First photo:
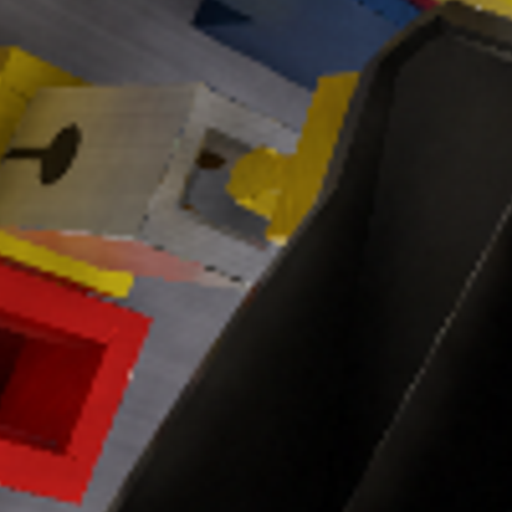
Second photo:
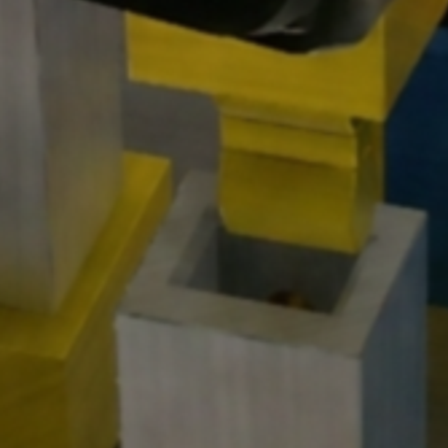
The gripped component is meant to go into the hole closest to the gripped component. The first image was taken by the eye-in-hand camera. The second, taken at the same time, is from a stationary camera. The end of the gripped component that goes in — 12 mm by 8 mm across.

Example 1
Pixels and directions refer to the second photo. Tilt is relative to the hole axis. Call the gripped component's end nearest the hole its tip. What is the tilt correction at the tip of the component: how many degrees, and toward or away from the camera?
3° away from the camera
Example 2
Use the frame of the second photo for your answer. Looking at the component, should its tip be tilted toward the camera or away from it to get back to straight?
away
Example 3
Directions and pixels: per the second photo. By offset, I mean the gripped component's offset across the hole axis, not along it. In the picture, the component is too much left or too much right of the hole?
Too much right
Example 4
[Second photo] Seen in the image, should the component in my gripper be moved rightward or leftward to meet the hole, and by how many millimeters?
Leftward, 2.3 mm
